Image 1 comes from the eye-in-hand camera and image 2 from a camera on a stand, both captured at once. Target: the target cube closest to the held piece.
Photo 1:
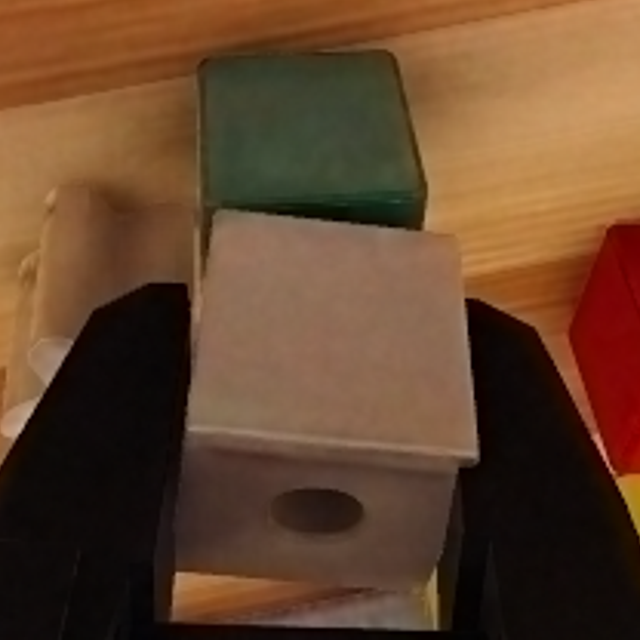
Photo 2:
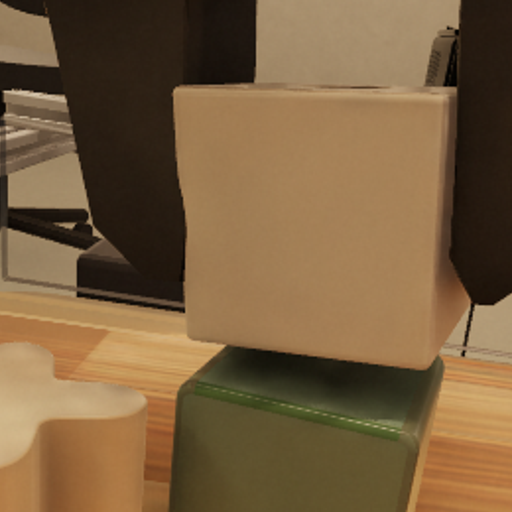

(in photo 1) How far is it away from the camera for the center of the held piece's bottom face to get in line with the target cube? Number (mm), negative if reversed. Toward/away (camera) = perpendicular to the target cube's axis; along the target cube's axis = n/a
3.3
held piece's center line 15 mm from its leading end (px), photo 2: [342, 207]

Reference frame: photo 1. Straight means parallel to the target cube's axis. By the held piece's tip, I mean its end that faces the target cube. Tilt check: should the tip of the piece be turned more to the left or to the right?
left

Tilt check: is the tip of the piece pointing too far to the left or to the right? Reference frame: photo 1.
right

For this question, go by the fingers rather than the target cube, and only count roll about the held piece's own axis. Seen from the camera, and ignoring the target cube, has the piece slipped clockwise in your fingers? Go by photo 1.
Yes

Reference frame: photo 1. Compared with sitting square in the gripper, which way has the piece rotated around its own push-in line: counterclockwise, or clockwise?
It has rotated clockwise, by 6 degrees.
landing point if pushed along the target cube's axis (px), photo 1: [317, 260]

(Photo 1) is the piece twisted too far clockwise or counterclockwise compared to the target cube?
clockwise

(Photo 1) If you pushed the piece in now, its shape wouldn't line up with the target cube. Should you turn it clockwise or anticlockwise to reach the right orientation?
Turn it anticlockwise.
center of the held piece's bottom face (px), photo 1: [321, 293]
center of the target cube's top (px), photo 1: [313, 277]
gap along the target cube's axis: 5.1 mm
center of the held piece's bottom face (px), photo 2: [340, 321]
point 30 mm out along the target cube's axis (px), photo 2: [361, 128]
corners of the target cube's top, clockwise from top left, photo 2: [175, 380], [257, 311], [446, 352], [419, 437]
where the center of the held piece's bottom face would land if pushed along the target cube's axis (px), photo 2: [335, 357]
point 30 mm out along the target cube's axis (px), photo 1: [340, 498]
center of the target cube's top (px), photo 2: [326, 365]

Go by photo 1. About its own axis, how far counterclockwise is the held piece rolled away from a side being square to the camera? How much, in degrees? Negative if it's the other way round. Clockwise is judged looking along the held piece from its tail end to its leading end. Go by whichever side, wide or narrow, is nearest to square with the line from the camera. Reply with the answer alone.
-7
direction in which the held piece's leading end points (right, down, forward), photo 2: [-0.02, 0.93, 0.36]

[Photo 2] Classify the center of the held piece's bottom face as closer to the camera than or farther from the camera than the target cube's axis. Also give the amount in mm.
3.2 mm farther

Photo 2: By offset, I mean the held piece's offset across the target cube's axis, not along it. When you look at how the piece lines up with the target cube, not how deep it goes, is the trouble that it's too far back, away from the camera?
Yes

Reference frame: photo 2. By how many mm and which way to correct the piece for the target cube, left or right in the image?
1.0 mm left

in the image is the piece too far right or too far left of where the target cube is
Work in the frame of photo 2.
too far right
